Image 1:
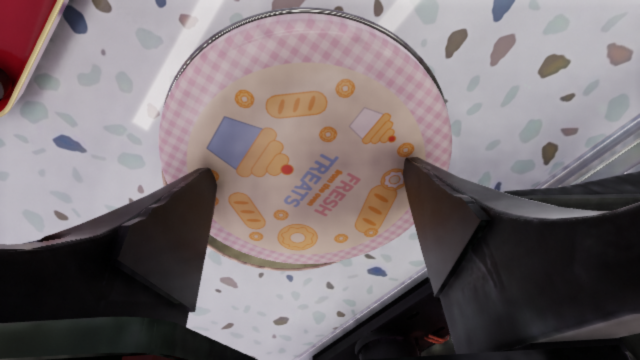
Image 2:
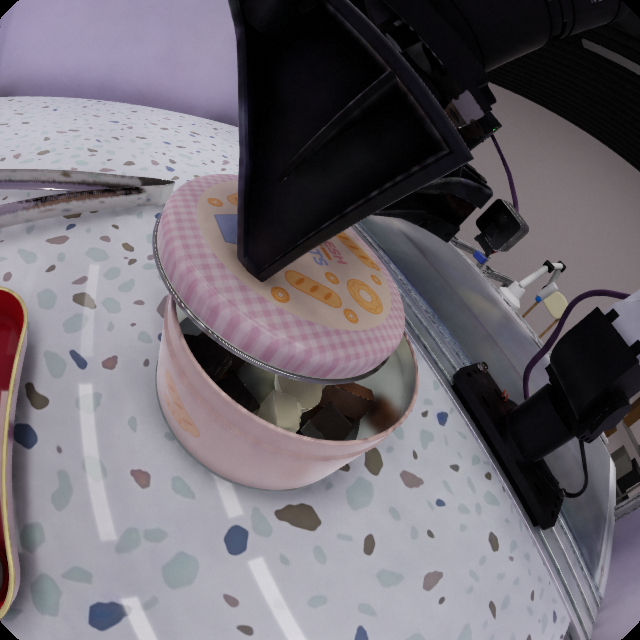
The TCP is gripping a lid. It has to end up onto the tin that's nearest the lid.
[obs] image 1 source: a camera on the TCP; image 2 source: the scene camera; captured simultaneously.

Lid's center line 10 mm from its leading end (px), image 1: [307, 171]
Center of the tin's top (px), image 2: [311, 314]
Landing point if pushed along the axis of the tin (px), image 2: [282, 275]
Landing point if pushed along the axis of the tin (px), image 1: [307, 151]
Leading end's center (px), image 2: [288, 264]
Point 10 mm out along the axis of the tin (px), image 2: [321, 299]
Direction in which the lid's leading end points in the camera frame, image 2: [-0.53, 0.62, 0.58]

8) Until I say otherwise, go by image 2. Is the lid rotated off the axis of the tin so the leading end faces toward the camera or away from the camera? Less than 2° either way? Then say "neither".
neither

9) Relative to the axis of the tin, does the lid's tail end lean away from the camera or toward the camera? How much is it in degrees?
1° toward
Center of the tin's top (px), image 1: [285, 190]

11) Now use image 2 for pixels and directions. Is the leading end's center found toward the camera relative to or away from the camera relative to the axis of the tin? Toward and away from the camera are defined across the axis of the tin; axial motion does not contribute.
Away

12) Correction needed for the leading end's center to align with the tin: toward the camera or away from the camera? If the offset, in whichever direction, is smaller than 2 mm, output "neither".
Toward

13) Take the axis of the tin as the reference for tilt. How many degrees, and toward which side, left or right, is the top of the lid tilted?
4 degrees, right

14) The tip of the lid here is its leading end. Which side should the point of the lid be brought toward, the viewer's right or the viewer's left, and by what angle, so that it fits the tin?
The viewer's right, 4°
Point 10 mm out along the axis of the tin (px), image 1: [284, 201]
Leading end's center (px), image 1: [307, 159]

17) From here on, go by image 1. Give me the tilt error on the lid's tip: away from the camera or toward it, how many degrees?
Toward the camera, 4°

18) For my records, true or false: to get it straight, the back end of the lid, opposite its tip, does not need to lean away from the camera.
True
